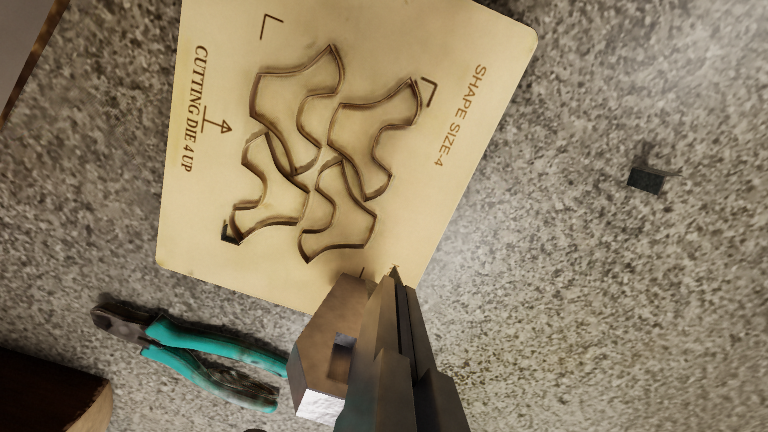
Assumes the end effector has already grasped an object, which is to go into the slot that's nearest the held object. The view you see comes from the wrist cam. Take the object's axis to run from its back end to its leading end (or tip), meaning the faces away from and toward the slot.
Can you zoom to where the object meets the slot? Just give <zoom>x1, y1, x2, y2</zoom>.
<zoom>260, 250, 440, 430</zoom>
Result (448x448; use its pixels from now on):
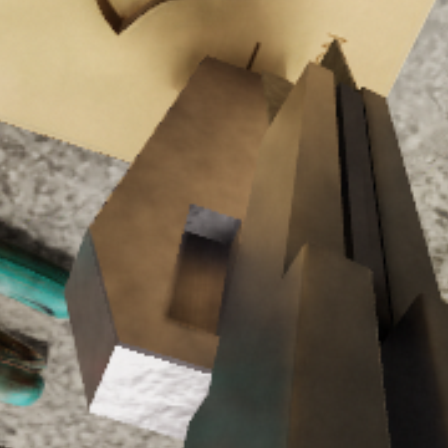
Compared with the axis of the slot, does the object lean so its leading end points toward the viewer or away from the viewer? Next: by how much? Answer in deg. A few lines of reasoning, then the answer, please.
Leading end at (290, 116)
10 mm back along its center line: (319, 66)
If it were straight, that would be at (312, 69)
The difference has a component of 6.6 px away from the viewer
At about 3.18 px/mm, that's 6.6 / 3.18 = 2.1 mm
Its back end leans asin(2.1 / 10) = 12° that way, so its leading end points toward the viewer
Final answer: 12° toward
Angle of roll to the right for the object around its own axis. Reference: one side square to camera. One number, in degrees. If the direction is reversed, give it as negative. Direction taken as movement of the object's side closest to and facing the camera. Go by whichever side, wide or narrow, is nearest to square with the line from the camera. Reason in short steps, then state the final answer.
Across its leading end, its midline runs from (265, 105) to (315, 127)
Square to the camera, that would run from (266, 101) to (314, 132)
So it's rolled about 19° to the right
Final answer: 19
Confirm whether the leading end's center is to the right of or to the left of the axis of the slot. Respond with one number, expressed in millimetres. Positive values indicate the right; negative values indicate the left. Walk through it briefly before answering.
Leading end at (290, 116), slot at (205, 264)
Gap along the axis ≈ 37.1 mm
Pushed straight in, it lands at (217, 272)
Its miss has a component of 14.3 px to the right
Scale that way ≈ 5.47 px/mm
Offset = 14.3 / 5.47 = 2.6 mm
Final answer: 2.6
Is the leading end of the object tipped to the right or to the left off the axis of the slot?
Left
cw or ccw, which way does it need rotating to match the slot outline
cw
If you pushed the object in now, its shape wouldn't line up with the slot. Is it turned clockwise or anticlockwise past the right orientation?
It's turned anticlockwise past it.
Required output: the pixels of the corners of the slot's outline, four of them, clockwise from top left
(190, 203), (242, 220), (224, 338), (161, 318)
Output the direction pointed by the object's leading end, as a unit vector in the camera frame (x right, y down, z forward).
[-0.49, 0.86, 0.15]
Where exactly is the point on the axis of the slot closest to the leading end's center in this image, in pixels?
(276, 108)
